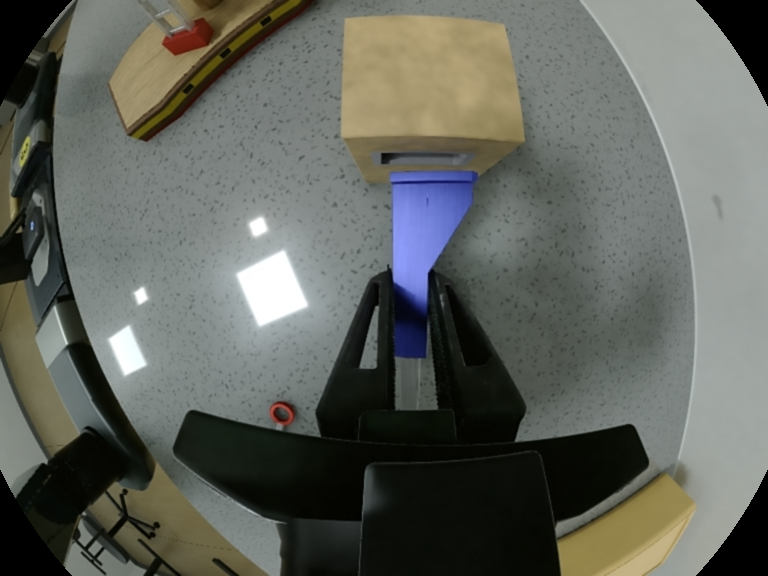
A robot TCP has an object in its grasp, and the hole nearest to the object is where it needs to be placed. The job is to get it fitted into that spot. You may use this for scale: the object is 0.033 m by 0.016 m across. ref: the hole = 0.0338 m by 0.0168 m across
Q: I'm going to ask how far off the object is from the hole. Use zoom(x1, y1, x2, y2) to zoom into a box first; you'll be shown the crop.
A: zoom(320, 100, 670, 450)
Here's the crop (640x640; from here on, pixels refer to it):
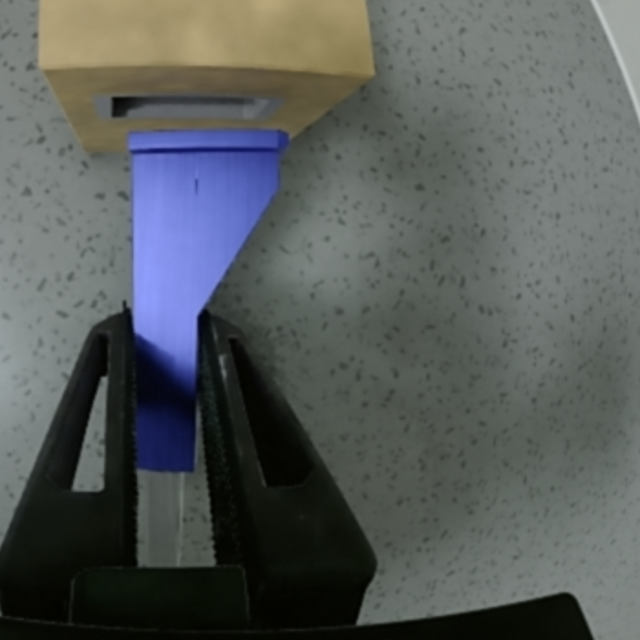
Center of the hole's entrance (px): [187, 107]
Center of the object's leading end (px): [209, 137]
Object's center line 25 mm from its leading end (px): [211, 251]
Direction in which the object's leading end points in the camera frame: [-0.01, -0.99, -0.16]
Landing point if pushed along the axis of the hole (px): [208, 105]
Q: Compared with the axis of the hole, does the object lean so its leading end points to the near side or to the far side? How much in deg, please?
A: 0°
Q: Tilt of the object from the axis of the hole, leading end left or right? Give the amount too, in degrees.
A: 0°
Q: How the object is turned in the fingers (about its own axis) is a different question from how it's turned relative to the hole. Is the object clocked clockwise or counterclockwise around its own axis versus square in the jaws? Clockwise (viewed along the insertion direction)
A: Counterclockwise
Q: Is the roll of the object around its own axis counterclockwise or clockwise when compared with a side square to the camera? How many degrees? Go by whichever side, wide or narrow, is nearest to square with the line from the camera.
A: 3° counterclockwise
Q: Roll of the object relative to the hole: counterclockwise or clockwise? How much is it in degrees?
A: 11° counterclockwise
